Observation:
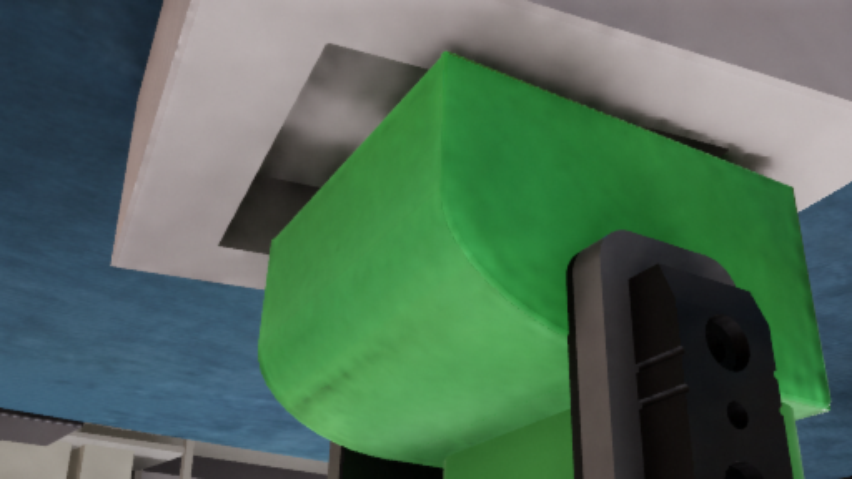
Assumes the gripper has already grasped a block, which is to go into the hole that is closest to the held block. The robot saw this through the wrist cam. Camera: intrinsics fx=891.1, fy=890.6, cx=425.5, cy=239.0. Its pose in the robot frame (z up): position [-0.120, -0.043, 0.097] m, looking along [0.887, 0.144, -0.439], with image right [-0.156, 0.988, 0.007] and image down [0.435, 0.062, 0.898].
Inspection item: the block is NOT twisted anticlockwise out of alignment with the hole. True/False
True

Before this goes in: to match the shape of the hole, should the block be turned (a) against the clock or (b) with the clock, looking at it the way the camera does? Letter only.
a

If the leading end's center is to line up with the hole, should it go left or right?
Left
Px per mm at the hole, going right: 5.9
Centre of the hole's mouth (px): (449, 202)

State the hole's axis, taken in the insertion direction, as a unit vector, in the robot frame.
[0.00, 0.00, -1.00]

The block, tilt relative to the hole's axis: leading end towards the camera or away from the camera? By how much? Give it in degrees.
Away, 1°

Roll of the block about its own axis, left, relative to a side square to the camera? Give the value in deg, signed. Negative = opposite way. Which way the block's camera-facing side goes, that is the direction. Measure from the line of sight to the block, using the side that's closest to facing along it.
-34

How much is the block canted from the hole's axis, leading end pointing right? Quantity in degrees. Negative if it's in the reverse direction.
2

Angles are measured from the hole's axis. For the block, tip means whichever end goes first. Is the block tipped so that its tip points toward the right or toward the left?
Its tip points toward the right.

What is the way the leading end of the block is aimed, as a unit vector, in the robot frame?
[0.02, 0.04, -1.00]
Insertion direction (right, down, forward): [-0.01, -0.90, 0.44]

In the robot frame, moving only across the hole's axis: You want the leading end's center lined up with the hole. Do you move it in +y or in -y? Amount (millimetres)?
-y, 10.2 mm
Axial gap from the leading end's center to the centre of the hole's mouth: 3.3 mm
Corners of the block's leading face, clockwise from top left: (445, 48), (794, 185), (552, 314), (270, 240)
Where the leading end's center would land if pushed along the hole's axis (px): (511, 197)
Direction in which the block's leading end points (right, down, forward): [0.03, -0.89, 0.46]

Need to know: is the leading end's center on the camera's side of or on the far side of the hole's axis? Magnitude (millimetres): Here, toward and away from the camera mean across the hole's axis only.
Camera's side, 0.7 mm
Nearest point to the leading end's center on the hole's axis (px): (449, 219)
